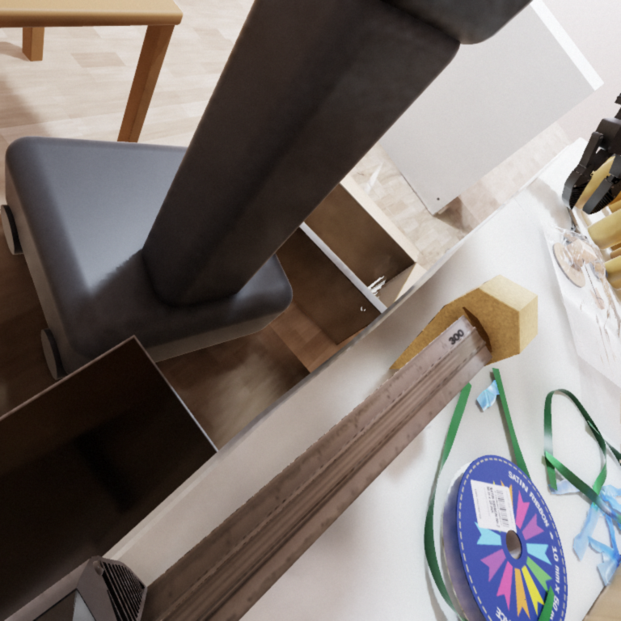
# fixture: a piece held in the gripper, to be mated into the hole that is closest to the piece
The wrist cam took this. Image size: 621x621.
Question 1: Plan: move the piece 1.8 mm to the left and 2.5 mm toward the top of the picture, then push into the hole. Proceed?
No. Swing the piece's back end 5° to the right and 13° toward the top of the picture, pivoting on its leading end. Then make that move, and push it straight in.

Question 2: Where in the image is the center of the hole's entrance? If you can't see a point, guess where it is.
(479, 328)

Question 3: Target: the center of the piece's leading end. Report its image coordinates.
(478, 335)

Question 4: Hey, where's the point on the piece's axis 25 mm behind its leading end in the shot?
(457, 356)

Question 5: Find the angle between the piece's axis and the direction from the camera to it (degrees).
43

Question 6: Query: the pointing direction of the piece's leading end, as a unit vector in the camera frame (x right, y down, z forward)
[0.73, -0.46, 0.51]

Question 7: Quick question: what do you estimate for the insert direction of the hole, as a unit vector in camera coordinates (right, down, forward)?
[0.68, -0.29, 0.67]

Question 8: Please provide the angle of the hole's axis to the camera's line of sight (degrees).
29

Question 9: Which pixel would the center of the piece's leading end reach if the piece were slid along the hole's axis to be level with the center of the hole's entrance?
(481, 333)
